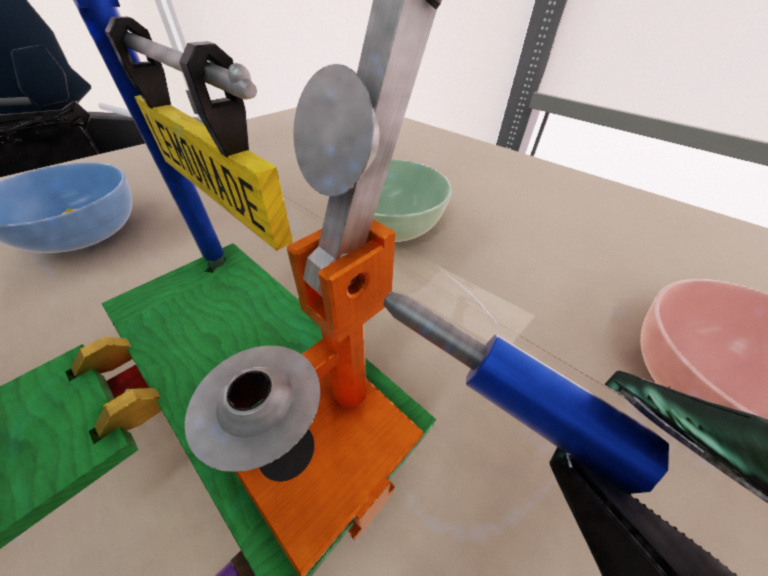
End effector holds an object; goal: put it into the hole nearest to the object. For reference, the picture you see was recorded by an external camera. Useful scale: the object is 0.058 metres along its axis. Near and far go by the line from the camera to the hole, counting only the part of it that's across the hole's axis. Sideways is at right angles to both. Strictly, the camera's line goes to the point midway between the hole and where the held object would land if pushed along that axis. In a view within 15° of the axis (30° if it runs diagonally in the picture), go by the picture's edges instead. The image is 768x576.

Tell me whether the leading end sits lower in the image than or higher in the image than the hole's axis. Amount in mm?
2 mm higher

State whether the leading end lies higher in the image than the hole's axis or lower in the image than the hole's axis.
Higher

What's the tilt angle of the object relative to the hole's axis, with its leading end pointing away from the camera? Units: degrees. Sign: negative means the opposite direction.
-14

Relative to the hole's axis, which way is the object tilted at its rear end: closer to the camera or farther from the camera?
Farther

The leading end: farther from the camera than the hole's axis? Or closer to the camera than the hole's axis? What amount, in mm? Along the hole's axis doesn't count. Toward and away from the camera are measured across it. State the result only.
6 mm closer

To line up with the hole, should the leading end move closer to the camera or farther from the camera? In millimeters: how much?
6 mm farther
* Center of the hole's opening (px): (358, 285)
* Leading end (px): (386, 297)
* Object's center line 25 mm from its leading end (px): (483, 360)
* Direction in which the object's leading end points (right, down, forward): [-0.82, -0.52, 0.23]
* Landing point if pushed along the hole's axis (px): (352, 272)
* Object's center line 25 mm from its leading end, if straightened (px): (480, 365)
